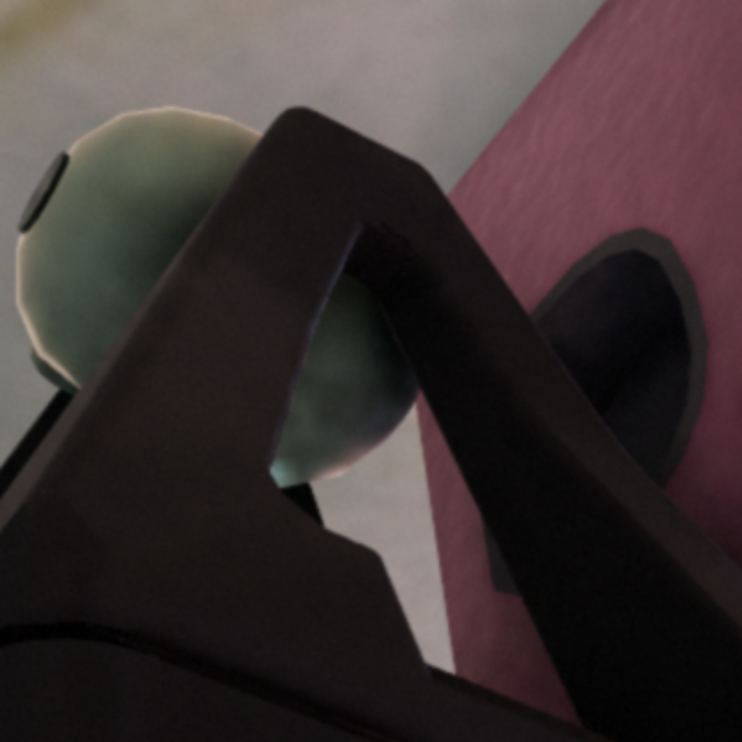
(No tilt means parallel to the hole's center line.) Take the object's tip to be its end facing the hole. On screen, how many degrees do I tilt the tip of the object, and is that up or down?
4°, up
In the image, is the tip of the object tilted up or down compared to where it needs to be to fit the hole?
down
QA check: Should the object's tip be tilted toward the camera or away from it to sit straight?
The tip should be tilted 6° away from the camera.
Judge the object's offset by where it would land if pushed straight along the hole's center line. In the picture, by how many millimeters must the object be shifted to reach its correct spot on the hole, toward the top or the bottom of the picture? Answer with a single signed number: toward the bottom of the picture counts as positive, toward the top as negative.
-5.4 mm
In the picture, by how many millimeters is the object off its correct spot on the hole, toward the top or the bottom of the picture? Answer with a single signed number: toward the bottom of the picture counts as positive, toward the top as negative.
+5.4 mm
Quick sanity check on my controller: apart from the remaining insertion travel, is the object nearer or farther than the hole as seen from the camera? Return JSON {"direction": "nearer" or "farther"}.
{"direction": "farther"}
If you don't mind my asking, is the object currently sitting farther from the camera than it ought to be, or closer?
farther
